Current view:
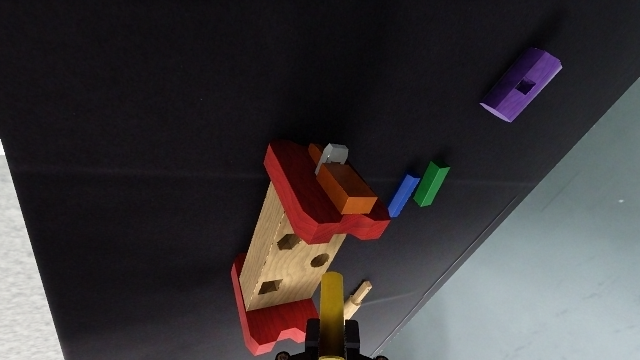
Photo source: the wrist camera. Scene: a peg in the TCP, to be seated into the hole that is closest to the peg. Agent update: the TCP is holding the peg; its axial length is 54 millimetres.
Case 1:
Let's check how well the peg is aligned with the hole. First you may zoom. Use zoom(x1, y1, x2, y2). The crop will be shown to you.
zoom(270, 230, 400, 360)
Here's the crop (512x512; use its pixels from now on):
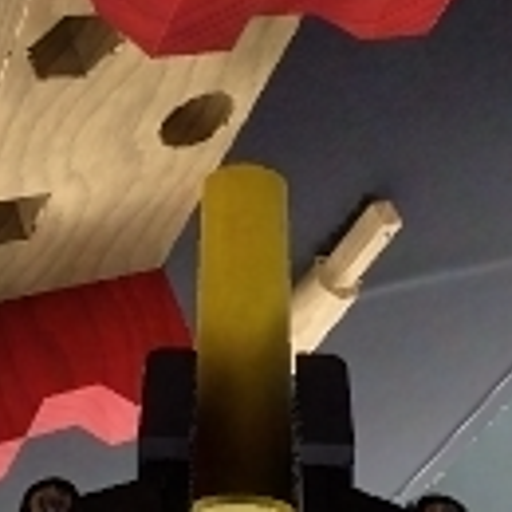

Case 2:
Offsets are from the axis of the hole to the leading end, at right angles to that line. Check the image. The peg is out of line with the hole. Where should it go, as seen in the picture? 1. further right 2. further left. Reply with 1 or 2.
2

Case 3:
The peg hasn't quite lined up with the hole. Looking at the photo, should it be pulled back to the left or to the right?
It should be pulled back to the left.

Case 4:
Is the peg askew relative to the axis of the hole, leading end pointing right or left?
Right

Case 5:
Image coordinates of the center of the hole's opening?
[198, 120]

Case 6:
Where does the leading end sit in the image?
[244, 181]

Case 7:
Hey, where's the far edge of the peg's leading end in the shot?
[252, 202]

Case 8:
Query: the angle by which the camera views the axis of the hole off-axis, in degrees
61°

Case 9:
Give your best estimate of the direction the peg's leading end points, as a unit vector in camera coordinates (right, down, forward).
[0.04, -0.67, 0.74]

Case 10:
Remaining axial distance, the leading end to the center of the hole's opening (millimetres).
16 mm

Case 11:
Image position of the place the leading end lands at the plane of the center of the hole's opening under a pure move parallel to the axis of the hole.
[209, 110]

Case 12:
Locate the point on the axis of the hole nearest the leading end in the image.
[232, 191]
